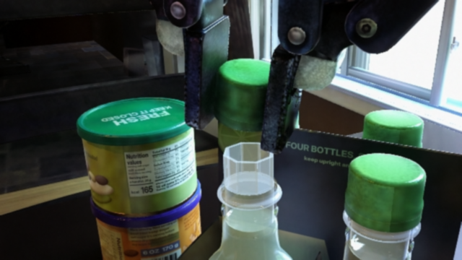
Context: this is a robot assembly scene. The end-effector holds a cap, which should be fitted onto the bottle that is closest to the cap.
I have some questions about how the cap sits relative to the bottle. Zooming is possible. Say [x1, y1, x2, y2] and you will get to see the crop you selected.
[180, 30, 330, 180]
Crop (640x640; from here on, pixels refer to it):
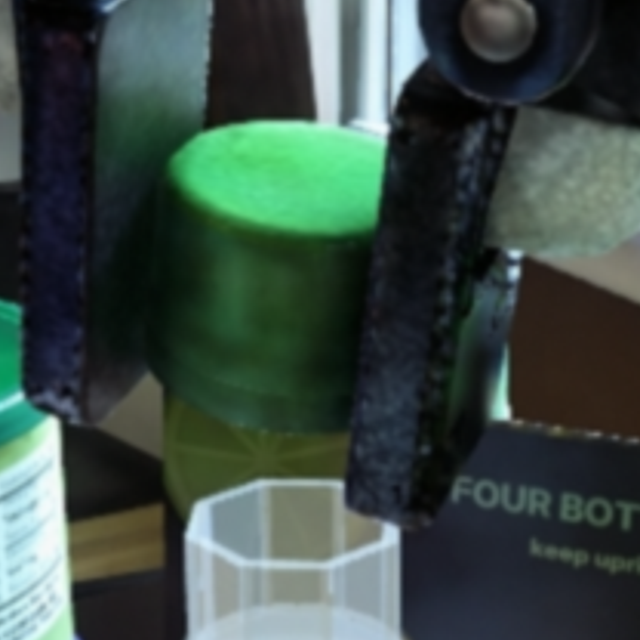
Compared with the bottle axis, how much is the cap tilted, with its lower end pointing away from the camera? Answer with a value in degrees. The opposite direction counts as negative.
+11
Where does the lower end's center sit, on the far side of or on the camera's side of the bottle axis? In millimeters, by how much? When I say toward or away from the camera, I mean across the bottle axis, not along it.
0 mm
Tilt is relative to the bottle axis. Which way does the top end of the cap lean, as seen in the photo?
Right
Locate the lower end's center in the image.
(287, 356)
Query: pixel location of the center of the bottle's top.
(293, 521)
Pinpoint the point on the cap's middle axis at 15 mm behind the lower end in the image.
(304, 203)
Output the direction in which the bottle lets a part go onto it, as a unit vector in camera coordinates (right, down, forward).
[0.03, 0.93, 0.37]
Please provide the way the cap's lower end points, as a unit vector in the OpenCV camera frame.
[-0.07, 0.84, 0.54]
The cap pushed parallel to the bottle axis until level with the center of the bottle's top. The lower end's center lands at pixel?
(290, 521)
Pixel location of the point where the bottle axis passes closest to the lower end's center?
(291, 356)
